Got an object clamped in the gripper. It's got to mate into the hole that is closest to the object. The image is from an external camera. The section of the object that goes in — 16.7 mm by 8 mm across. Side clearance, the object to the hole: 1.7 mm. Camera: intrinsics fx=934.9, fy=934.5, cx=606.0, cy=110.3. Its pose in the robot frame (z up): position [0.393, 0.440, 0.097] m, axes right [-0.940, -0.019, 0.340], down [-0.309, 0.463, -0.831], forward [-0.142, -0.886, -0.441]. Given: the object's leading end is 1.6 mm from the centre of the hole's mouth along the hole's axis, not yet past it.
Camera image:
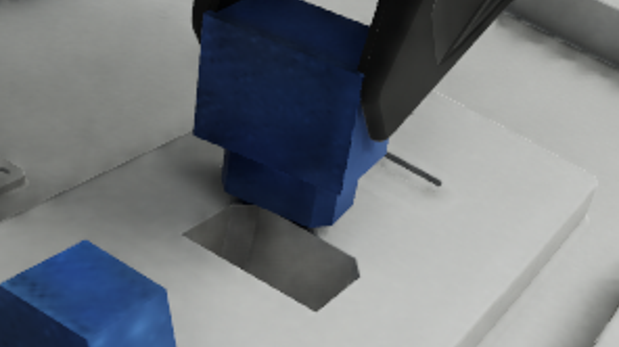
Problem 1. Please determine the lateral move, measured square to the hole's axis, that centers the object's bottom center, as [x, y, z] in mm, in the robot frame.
[-2.6, 9.0, 0.0]

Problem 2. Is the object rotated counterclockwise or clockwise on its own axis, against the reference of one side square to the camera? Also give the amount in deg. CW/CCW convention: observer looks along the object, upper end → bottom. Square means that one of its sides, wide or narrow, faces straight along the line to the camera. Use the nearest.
clockwise, 27.4°

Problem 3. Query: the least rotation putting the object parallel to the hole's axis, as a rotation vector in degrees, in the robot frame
[1, -3, 0]

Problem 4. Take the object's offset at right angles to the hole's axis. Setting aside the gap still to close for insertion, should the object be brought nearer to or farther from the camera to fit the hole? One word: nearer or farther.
nearer

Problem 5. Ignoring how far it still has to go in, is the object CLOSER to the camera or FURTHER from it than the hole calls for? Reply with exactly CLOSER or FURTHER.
FURTHER

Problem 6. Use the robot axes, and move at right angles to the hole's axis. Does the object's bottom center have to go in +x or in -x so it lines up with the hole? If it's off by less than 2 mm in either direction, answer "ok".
-x

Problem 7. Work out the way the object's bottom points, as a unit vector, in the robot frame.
[-0.06, -0.02, -1.00]

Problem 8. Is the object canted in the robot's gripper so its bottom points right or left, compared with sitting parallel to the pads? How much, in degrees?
left, 1.1°

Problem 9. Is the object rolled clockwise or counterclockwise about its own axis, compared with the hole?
counterclockwise
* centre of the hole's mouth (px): (278, 250)
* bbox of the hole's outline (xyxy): [184, 204, 357, 309]
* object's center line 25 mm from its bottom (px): (308, 32)
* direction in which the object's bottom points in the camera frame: [-0.28, 0.84, 0.47]
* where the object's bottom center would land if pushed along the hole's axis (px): (281, 205)
